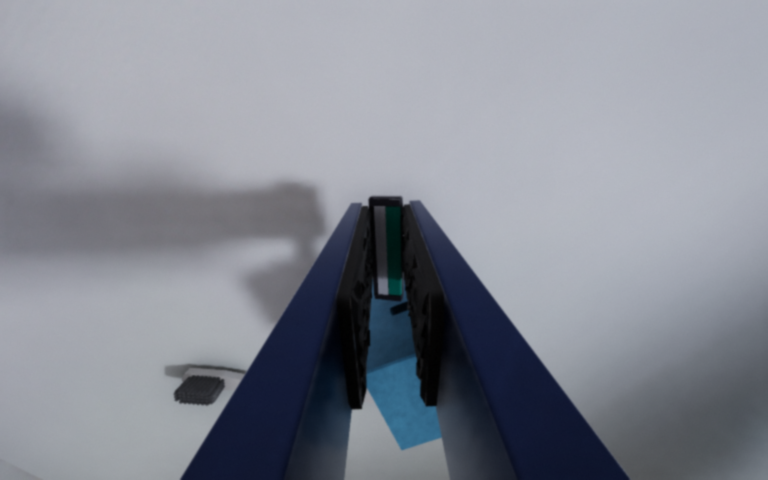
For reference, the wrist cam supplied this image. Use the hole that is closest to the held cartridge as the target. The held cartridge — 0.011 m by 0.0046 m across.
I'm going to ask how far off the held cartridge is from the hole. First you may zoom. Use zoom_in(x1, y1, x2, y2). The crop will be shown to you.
zoom_in(300, 180, 480, 360)
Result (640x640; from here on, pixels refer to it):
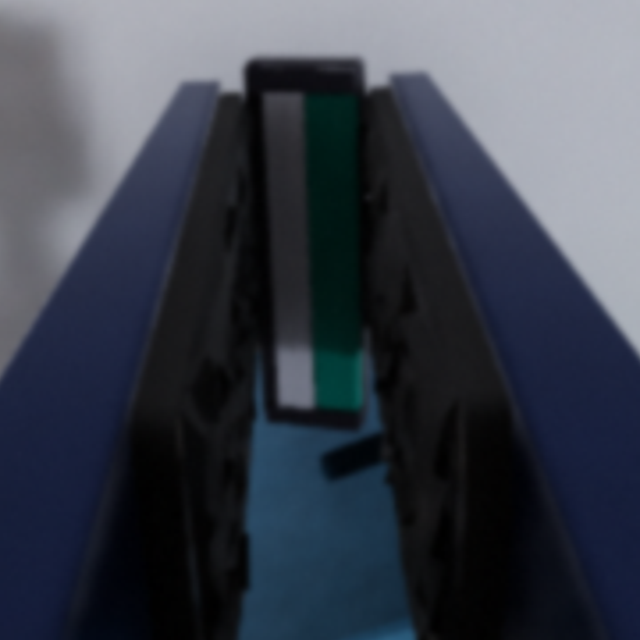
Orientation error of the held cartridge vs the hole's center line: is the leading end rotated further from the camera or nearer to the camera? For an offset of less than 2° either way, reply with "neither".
further
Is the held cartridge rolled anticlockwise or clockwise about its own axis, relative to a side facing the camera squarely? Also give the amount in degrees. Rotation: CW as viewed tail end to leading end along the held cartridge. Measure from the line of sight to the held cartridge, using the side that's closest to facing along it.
clockwise, 13°
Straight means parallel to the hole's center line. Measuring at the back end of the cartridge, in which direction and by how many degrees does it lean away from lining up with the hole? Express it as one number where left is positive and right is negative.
-19°
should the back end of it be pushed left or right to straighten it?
left
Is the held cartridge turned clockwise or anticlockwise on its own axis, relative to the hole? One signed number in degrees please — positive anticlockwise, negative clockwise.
-16
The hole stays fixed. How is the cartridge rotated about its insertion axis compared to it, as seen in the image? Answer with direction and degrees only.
clockwise 16 degrees
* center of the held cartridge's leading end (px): x=315, y=417
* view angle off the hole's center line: 59°
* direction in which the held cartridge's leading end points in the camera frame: [0.04, 0.93, 0.37]
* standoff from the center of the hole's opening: 6.5 mm
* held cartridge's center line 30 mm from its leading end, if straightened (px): x=199, y=164
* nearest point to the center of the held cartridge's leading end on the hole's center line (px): x=351, y=400
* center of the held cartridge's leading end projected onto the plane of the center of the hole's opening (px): x=338, y=466
